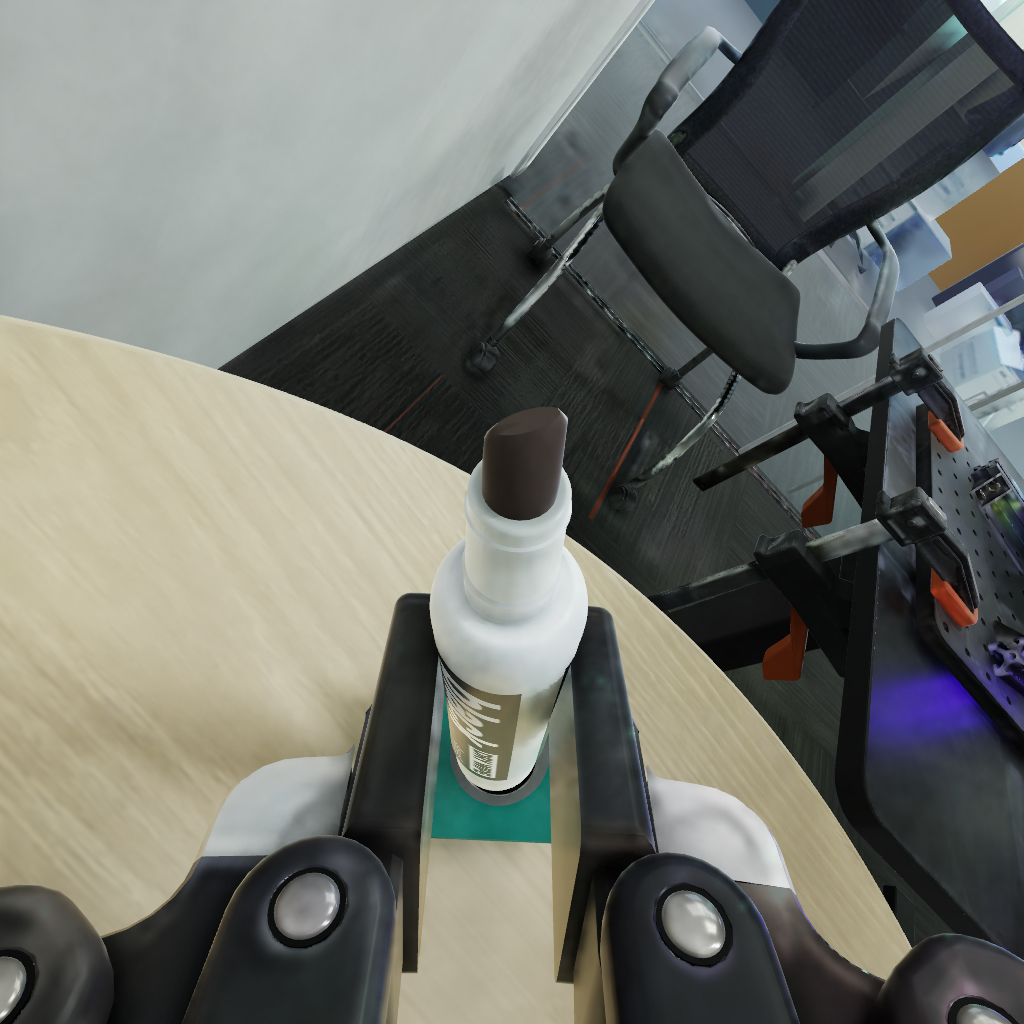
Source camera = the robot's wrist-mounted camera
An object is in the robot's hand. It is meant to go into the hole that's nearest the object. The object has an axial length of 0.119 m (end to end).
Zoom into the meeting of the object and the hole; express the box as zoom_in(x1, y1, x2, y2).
zoom_in(410, 620, 580, 790)
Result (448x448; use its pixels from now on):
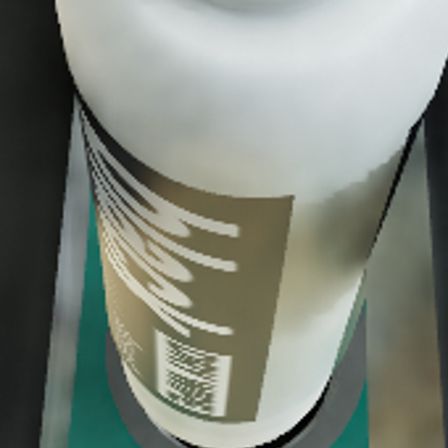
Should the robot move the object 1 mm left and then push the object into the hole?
Not yet. That move goes the wrong way. Tilt the object's rear end 7° down in the image, pivoting on its leading end. Move the object 1 mm right. Then slide it straight in.
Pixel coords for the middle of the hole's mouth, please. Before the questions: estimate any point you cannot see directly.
x=237, y=345
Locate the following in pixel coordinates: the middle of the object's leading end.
x=228, y=334
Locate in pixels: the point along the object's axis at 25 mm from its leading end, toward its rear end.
x=234, y=273
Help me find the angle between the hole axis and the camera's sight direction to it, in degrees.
3
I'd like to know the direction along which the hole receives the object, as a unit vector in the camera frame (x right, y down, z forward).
[-0.02, 0.39, 0.92]
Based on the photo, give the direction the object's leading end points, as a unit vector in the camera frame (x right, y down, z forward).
[-0.04, 0.50, 0.86]
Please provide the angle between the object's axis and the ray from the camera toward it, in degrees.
10
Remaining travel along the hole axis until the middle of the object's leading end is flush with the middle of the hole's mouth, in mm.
Can't tell exactly from nearly end-on: probably 5 to 23 mm. A side view would help.
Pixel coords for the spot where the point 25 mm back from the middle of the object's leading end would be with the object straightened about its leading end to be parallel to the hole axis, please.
x=228, y=315
